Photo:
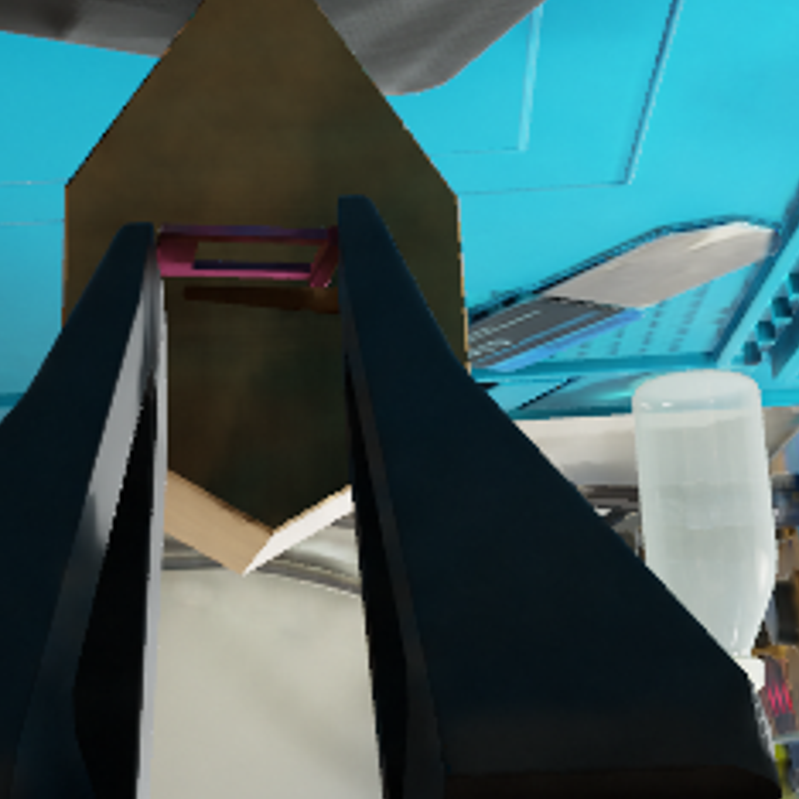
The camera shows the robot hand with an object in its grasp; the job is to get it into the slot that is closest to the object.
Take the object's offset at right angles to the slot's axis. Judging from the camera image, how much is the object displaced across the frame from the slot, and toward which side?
3.9 mm toward the left
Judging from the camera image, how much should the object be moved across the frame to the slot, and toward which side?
3.9 mm toward the right
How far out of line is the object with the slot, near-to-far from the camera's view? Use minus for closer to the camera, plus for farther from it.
-2.7 mm
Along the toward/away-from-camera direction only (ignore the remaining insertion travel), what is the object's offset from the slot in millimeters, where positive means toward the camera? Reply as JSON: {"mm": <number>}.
{"mm": 2.7}
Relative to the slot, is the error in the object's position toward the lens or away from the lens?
Toward the lens
